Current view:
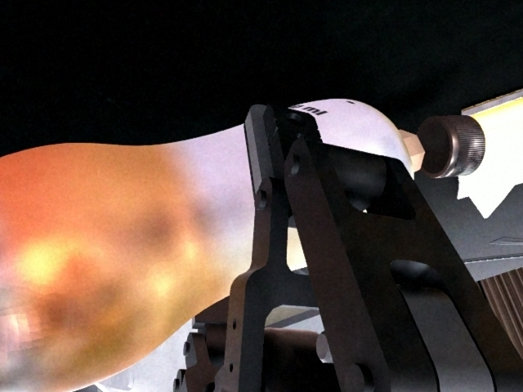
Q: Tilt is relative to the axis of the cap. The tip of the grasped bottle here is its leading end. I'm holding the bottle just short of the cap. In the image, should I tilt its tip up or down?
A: Down
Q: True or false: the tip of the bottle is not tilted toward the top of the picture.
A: False
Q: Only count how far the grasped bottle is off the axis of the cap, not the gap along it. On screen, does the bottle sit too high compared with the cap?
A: No
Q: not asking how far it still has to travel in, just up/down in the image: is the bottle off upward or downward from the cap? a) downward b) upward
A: a
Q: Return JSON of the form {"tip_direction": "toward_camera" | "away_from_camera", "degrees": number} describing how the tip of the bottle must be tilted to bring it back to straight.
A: {"tip_direction": "toward_camera", "degrees": 26.4}
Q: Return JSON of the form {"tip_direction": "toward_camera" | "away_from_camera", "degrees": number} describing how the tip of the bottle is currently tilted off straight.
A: {"tip_direction": "away_from_camera", "degrees": 26.4}
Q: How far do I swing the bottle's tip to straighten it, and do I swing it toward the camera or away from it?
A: 26.4°, toward the camera
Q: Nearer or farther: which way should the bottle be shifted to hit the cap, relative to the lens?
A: Nearer
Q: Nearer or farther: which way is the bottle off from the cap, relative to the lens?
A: Farther
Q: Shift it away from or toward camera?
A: Toward
